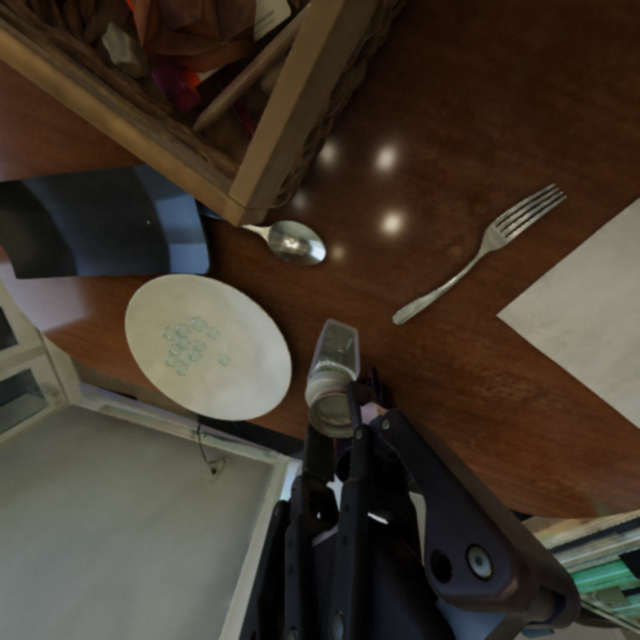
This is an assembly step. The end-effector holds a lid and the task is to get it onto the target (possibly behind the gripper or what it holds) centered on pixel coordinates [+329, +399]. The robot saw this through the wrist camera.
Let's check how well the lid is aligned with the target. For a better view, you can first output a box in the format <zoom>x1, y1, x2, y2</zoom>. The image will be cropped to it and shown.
<zoom>280, 350, 400, 470</zoom>
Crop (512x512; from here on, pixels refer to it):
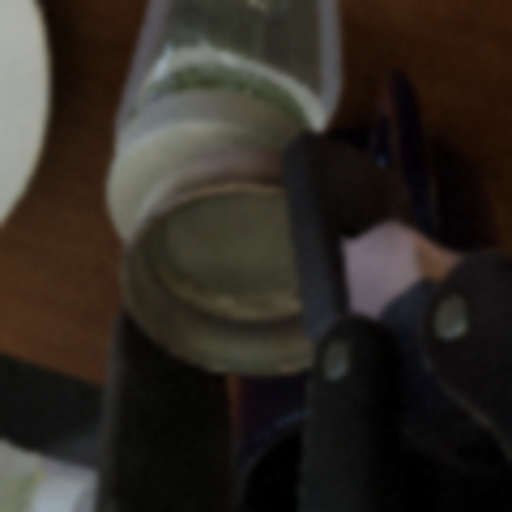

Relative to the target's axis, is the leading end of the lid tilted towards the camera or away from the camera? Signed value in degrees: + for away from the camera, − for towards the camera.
2

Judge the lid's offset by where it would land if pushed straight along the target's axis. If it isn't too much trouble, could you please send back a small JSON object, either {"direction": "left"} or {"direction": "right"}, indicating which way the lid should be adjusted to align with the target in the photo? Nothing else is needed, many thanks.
{"direction": "left"}

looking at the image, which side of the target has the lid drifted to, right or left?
right

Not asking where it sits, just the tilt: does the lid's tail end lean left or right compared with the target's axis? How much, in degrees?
right, 3°

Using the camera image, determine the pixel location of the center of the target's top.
(211, 210)

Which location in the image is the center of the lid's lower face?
(248, 236)

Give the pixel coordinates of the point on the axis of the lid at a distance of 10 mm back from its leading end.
(249, 280)

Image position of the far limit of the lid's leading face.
(240, 318)

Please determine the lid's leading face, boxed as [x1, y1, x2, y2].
[137, 145, 363, 318]

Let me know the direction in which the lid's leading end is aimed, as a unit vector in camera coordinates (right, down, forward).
[0.08, -0.39, 0.92]

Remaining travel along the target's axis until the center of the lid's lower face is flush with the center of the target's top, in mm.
6 mm

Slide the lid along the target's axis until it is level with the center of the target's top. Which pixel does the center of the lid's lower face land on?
(250, 209)
